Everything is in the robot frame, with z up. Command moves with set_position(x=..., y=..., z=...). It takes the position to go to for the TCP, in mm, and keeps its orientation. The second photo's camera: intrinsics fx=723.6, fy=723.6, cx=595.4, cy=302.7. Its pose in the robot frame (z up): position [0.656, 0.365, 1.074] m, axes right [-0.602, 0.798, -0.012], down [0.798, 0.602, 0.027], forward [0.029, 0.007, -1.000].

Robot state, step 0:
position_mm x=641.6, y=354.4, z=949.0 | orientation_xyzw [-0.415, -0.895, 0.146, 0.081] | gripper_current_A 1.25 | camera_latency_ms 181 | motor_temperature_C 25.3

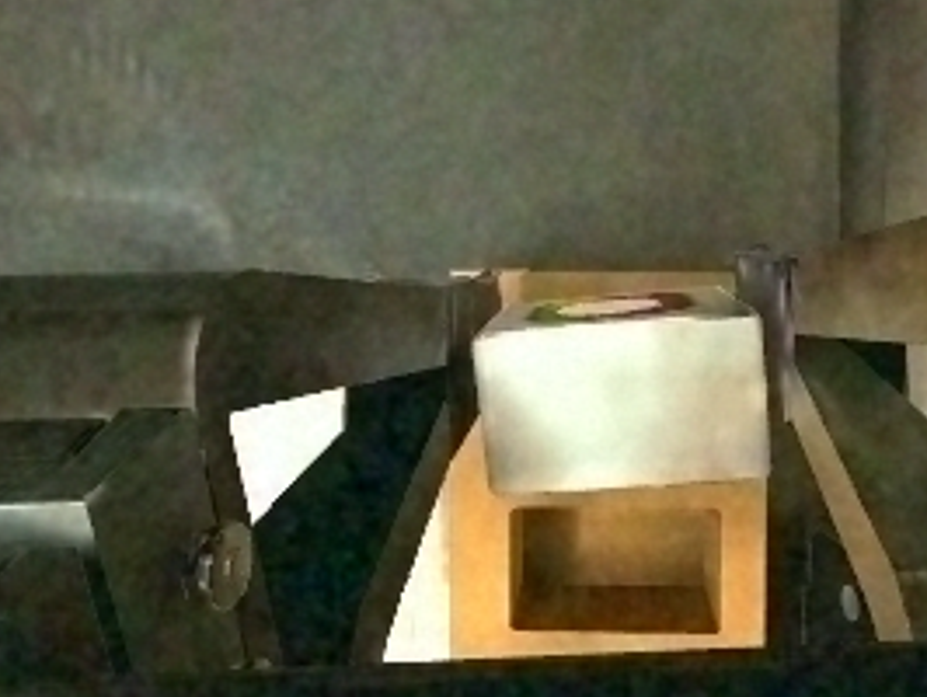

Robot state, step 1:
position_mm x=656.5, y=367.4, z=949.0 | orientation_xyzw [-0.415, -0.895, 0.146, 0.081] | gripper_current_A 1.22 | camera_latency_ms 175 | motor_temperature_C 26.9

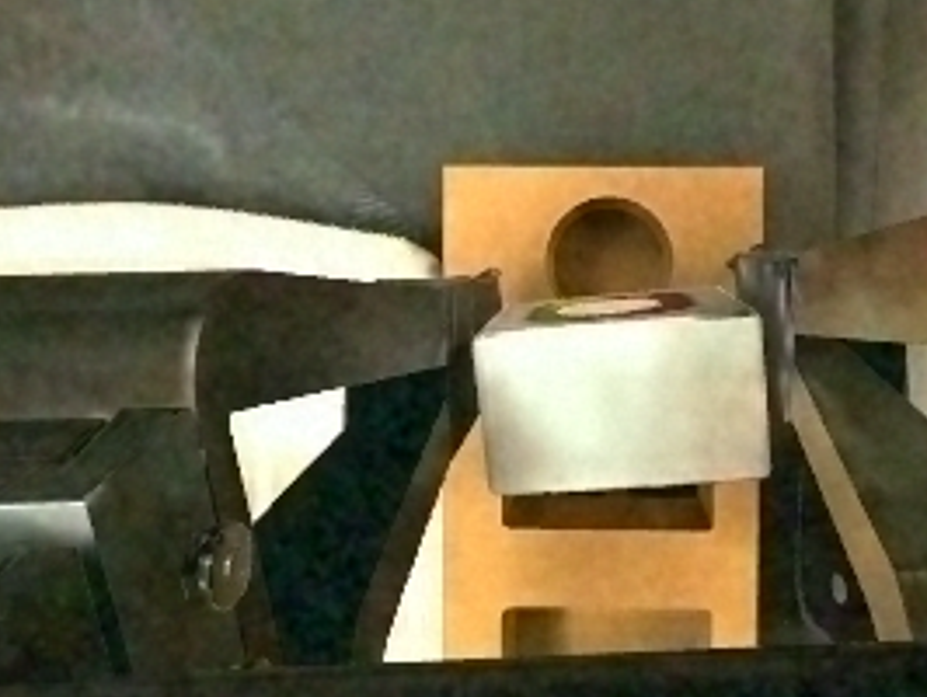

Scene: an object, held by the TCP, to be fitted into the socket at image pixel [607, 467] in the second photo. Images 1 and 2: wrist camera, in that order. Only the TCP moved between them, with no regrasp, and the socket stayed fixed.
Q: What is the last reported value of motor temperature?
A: 26.9 C
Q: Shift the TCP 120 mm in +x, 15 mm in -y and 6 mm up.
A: set_position(x=776.5, y=352.4, z=955.0)
